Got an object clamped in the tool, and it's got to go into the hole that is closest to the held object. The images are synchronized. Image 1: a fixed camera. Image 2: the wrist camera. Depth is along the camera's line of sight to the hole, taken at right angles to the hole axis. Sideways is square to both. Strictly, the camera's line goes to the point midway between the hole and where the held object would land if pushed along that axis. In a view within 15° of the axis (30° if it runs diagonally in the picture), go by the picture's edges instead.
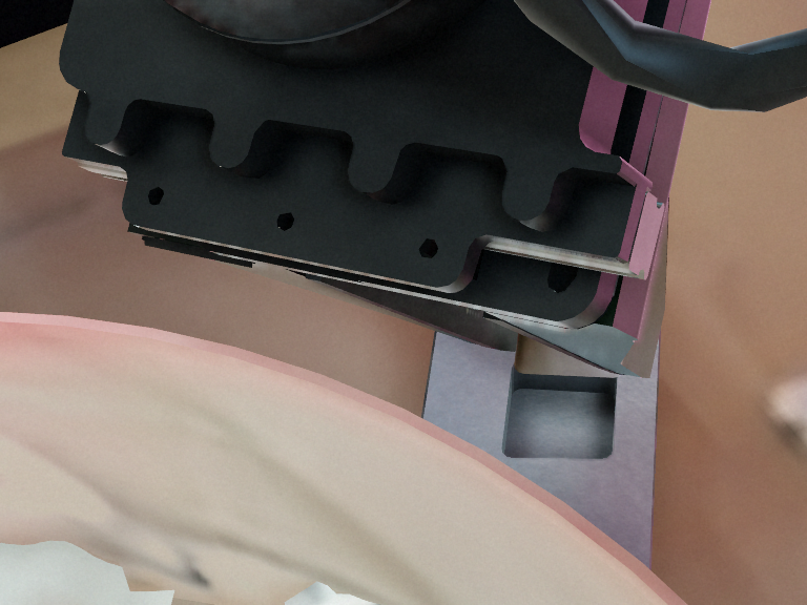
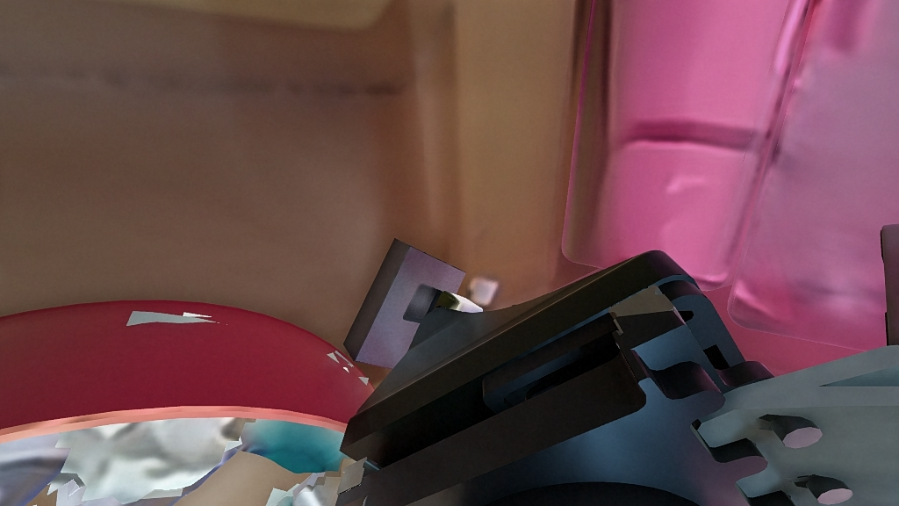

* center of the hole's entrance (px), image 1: [560, 410]
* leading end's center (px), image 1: [572, 328]
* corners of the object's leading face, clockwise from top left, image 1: [523, 274], [629, 286], [624, 385], [513, 372]
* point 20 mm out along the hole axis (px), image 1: [563, 342]
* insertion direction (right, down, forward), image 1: [0.05, 0.65, 0.76]
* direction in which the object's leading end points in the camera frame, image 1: [-0.02, 0.63, 0.78]
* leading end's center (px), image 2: [446, 312]
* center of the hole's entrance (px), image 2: [424, 305]
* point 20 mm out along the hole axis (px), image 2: [442, 318]
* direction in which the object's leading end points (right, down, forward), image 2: [-0.57, -0.27, 0.78]
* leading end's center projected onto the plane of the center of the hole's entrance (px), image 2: [429, 300]
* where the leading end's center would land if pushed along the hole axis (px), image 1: [569, 395]
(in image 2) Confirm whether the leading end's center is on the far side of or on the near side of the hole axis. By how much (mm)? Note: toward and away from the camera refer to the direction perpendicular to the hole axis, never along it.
0.5 mm to the far side
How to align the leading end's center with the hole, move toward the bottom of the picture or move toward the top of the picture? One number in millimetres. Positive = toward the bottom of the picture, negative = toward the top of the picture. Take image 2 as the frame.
3.9
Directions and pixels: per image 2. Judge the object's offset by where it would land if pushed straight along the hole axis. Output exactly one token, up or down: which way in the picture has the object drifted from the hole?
up
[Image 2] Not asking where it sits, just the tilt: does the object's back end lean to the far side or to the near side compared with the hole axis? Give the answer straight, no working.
far side
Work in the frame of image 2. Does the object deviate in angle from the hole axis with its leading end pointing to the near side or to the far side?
near side
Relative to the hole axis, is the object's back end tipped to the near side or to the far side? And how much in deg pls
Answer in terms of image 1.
1° to the near side
